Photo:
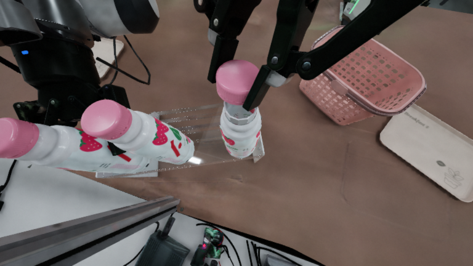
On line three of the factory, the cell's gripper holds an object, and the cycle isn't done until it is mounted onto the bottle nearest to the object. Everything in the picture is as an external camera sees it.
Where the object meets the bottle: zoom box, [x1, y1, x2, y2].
[180, 60, 280, 160]
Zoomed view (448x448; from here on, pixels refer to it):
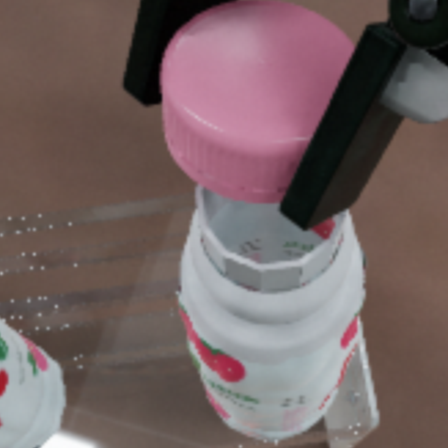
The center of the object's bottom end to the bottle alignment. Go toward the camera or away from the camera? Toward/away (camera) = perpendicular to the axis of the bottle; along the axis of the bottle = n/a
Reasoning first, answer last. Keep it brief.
Bottom at [259, 125], bottle at [271, 199]
Gap along the axis ≈ 10.9 mm
Pushed straight on, it lands at [260, 154]
Its miss has a component of 45.1 px away from the camera
Scale that way ≈ 3.93 px/mm
Offset = 45.1 / 3.93 = 11.5 mm
So: toward
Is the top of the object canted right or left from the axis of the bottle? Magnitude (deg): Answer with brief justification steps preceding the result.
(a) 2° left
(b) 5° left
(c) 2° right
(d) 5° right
Bottom at [259, 125]
10 mm back along its center line: [263, 89]
If it were straight, that would be at [258, 95]
The difference has a component of 4.7 px right
At about 5.06 px/mm, that's 4.7 / 5.06 = 0.9 mm
Its top leans asin(0.9 / 10) = 5° that way, so its bottom points left
So: d
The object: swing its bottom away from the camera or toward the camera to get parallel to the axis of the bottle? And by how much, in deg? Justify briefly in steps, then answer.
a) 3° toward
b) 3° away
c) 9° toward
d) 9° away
If it were straight, the object would be seen about 34° from end-on
It's seen about 43° from end-on
Its top leans 43 - 34 = 9° away from the camera, so its bottom points toward the camera
So: d
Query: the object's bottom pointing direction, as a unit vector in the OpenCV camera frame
[-0.06, 0.42, 0.90]
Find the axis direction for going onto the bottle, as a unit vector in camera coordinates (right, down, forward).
[0.03, 0.29, 0.96]
